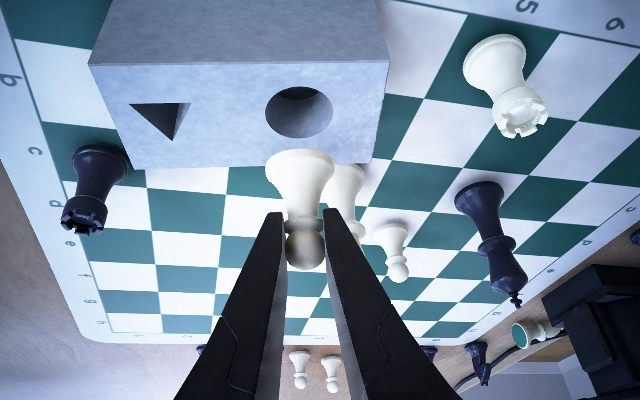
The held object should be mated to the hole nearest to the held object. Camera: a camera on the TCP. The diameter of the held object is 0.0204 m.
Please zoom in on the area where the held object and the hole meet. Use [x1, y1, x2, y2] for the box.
[140, 40, 440, 340]
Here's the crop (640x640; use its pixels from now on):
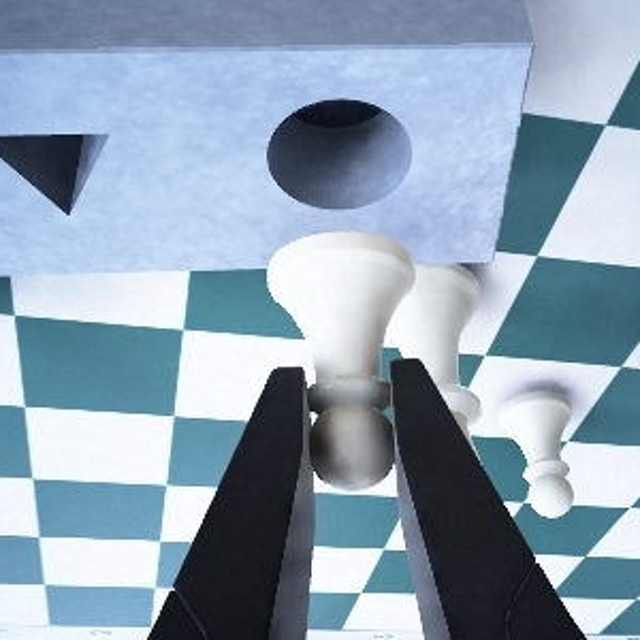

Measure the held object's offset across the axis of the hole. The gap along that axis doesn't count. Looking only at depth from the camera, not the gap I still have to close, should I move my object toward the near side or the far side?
Toward the near side.

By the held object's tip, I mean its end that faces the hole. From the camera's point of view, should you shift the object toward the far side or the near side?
The near side

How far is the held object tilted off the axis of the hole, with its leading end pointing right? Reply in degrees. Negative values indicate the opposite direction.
0

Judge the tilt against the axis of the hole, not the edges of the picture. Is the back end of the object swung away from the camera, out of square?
Yes

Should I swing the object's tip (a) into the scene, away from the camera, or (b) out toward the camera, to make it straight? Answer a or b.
a
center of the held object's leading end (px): [341, 263]
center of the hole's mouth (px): [340, 157]
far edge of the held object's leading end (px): [343, 296]
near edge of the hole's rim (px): [336, 99]
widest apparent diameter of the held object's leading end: 146 px
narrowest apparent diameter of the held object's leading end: 70 px
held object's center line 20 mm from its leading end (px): [349, 397]
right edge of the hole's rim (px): [412, 154]
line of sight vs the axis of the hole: 42°
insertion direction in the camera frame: [-0.07, -0.79, 0.60]

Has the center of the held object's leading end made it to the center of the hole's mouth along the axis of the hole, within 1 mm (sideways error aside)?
no
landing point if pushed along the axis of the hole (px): [336, 179]
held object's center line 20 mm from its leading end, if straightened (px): [348, 380]
